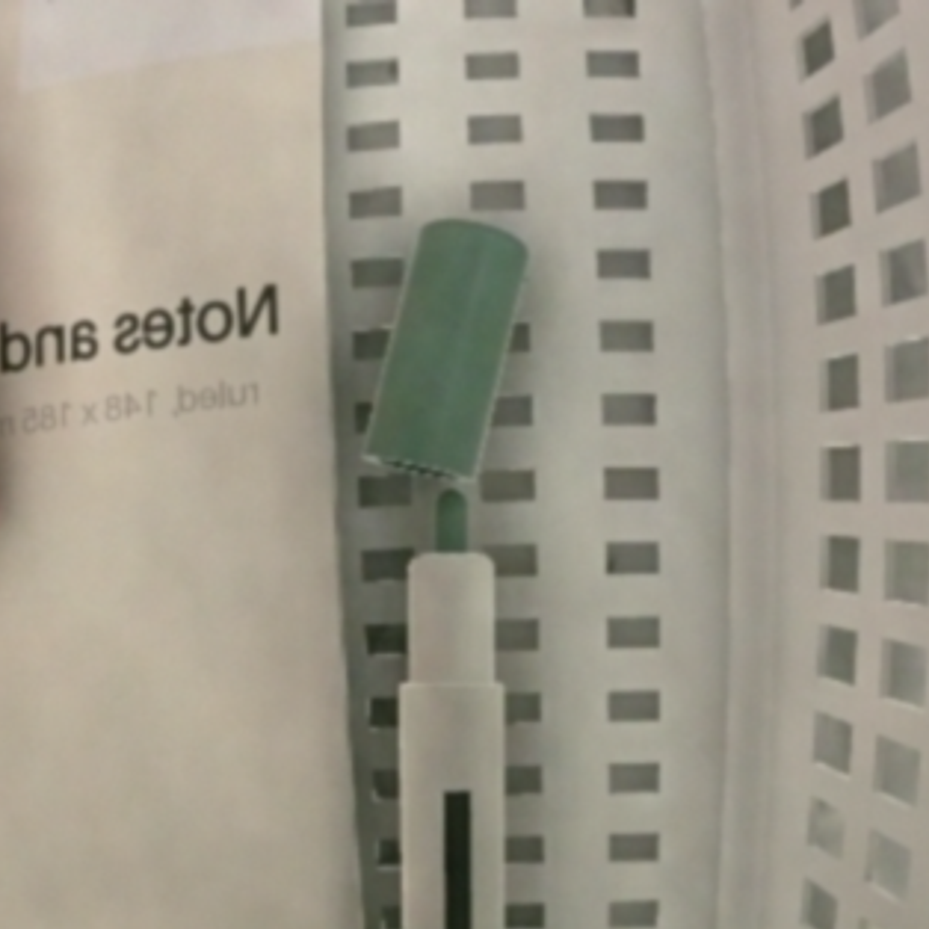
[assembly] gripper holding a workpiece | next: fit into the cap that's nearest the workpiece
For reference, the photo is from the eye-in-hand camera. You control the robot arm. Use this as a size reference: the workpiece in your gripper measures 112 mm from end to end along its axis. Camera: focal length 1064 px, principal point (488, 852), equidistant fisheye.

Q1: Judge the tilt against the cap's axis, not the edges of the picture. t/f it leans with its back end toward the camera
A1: true
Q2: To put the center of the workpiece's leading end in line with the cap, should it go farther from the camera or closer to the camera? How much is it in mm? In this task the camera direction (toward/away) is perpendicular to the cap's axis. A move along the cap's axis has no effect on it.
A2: Unclear from this view: probably between 3.0 mm closer and 16.0 mm farther. A closer look or another angle would help.
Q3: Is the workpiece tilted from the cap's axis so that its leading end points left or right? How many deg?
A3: Left, 13 degrees
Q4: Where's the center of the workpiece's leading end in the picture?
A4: (451, 489)
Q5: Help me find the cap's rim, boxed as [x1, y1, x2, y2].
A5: [376, 459, 460, 478]
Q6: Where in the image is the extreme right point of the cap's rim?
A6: (460, 478)
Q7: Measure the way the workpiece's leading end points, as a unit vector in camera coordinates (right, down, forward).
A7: [0.00, -0.98, -0.19]
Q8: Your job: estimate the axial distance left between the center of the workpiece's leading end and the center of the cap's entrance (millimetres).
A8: 1.6 mm
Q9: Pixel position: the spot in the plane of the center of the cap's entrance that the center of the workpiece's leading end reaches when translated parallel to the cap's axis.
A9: (454, 476)
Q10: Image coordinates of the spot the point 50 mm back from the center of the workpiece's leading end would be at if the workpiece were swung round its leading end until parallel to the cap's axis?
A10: (362, 888)
